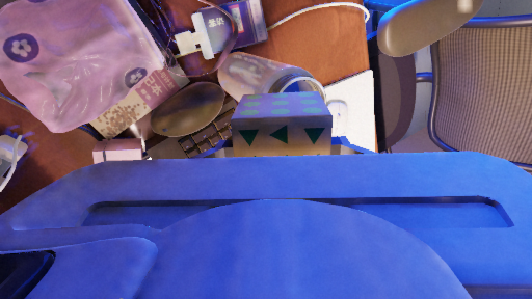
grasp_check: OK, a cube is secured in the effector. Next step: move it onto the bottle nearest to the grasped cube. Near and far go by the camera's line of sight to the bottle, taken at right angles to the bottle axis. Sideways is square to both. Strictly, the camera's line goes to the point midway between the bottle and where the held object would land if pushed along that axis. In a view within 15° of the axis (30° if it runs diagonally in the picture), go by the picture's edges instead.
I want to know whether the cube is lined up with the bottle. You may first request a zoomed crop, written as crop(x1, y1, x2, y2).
crop(160, 20, 360, 220)
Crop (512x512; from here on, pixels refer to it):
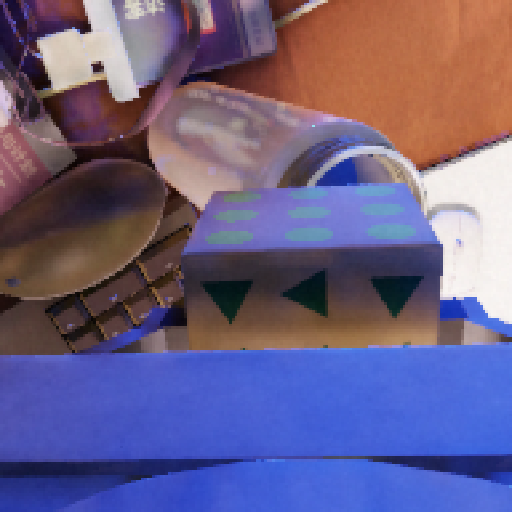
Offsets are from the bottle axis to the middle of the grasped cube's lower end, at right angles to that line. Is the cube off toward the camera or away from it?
toward
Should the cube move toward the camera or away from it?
away
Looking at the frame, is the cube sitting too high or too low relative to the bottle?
Too low
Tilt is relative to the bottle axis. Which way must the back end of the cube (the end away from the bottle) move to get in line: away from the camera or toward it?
Away from the camera
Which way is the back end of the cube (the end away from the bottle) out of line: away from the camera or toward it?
Toward it
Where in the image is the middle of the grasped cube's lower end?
(311, 277)
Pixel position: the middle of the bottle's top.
(363, 225)
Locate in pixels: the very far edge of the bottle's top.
(413, 259)
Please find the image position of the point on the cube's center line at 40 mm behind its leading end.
(312, 333)
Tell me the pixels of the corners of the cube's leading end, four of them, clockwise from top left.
(211, 190), (407, 181), (401, 355), (227, 360)
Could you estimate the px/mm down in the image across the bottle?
2.9
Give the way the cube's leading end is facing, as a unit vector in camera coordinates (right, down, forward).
[0.05, -0.44, 0.90]
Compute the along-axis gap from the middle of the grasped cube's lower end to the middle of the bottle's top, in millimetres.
22.1 mm
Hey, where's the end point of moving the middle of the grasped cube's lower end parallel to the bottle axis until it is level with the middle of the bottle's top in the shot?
(283, 255)
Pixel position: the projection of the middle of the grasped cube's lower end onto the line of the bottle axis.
(397, 243)
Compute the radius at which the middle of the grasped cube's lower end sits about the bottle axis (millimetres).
31.5 mm
